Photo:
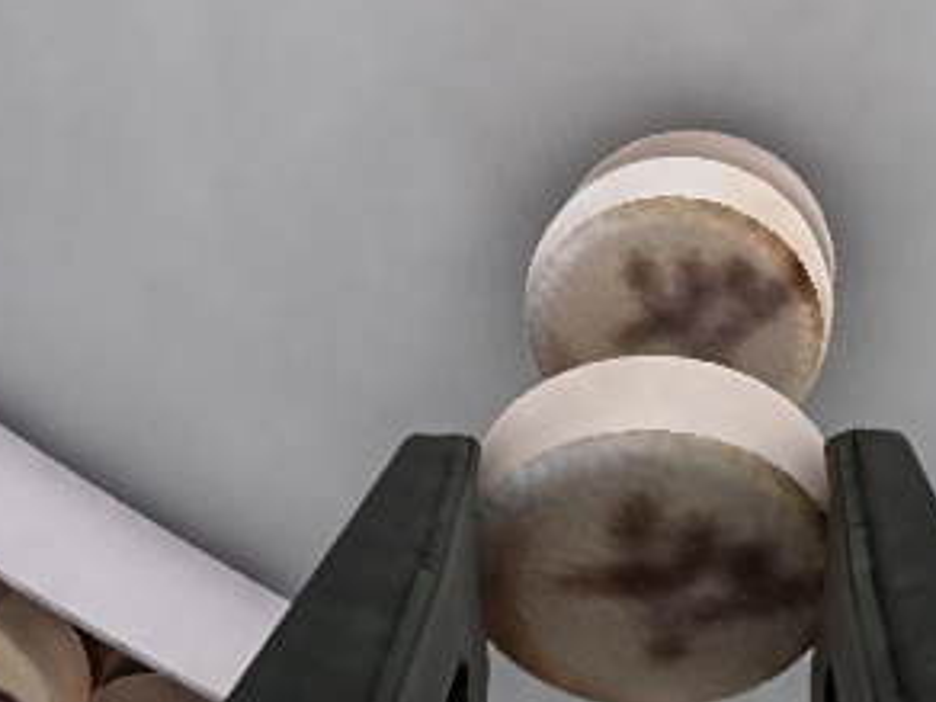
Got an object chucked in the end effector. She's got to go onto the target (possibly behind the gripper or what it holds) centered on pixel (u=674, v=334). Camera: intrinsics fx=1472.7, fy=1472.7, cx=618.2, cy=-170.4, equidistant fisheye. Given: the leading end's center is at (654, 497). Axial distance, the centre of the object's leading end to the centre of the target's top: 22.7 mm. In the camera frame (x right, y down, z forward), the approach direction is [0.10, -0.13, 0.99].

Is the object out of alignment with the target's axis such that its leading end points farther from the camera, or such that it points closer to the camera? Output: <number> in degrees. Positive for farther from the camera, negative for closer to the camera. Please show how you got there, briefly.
If it were straight, the object would be seen about 34° from end-on
It's seen about 37° from end-on
Its rear end leans 37 - 34 = 3° farther from the camera, so its leading end points closer to the camera
Answer: -3
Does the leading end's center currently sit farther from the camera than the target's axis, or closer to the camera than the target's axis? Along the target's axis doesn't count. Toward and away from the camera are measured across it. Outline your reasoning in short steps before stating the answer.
Leading end at (654, 497), target at (674, 334)
Gap along the axis ≈ 22.7 mm
Pushed straight on, it lands at (676, 352)
Its miss has a component of 17.2 px farther from the camera
Scale that way ≈ 10.29 px/mm
Offset = 17.2 / 10.29 = 1.7 mm
Answer: farther
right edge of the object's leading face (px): (836, 513)
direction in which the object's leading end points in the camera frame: [0.05, -0.20, 0.98]
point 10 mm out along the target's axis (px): (665, 391)
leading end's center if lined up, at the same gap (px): (651, 477)
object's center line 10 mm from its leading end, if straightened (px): (642, 578)
